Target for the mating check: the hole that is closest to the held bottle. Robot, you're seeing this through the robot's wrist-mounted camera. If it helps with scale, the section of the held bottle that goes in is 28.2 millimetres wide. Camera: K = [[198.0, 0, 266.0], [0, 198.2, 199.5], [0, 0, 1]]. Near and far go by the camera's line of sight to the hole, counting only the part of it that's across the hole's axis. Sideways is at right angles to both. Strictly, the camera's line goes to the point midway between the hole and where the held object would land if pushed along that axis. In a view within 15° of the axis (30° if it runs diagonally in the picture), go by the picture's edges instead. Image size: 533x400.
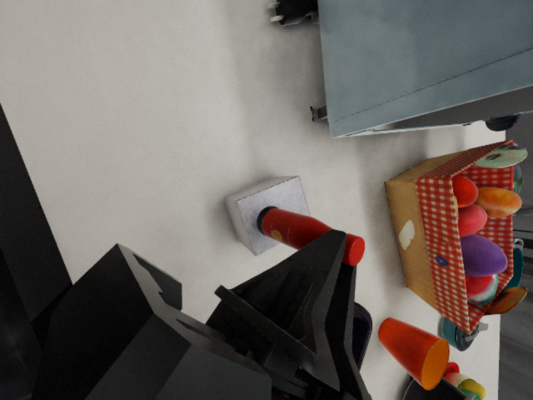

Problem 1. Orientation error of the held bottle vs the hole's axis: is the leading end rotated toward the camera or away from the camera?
toward
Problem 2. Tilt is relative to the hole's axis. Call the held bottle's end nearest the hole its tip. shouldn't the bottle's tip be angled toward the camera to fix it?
no
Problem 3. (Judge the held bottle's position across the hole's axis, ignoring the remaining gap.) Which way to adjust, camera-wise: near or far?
Far.
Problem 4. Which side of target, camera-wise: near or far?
Near.
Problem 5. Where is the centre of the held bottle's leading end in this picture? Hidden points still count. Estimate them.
[273, 222]
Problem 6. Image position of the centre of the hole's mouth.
[271, 221]
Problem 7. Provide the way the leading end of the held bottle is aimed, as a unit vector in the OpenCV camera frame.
[-0.62, -0.14, 0.77]
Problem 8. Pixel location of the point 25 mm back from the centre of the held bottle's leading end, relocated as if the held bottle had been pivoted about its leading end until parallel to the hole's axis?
[287, 228]
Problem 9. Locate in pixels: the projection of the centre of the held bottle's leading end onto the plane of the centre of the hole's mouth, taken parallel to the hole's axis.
[268, 220]
